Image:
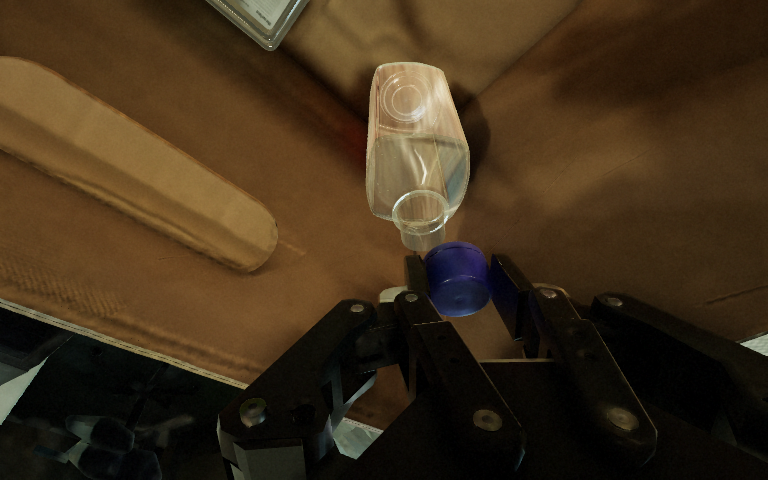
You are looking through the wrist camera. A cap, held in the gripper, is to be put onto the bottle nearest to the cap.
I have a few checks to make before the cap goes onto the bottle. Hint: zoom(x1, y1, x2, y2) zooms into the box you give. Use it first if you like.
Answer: zoom(330, 140, 510, 320)
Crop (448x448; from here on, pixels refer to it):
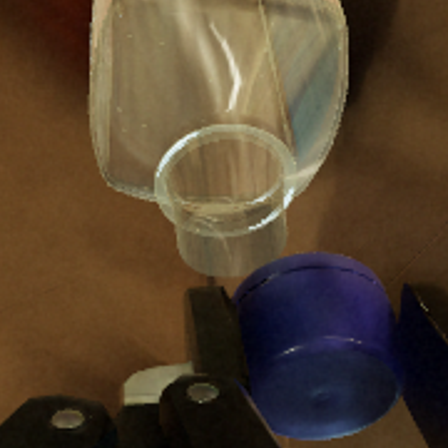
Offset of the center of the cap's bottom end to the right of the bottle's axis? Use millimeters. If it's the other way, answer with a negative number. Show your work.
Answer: Leading end at (305, 305), bottle at (232, 240)
Gap along the axis ≈ 21.2 mm
Pushed straight on, it lands at (291, 230)
Its miss has a component of 60.0 px to the right
Scale that way ≈ 4.82 px/mm
Offset = 60.0 / 4.82 = 12.4 mm
Answer: +12.4
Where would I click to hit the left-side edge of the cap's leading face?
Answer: (228, 317)
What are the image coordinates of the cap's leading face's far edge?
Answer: (311, 355)
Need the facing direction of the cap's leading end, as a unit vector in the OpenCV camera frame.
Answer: [-0.01, -0.69, 0.73]
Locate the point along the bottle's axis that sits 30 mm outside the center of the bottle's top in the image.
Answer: (245, 350)
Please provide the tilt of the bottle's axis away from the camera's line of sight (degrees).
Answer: 44°
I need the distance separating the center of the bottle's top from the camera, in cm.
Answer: 19.6 cm
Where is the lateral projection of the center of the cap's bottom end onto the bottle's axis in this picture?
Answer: (241, 315)
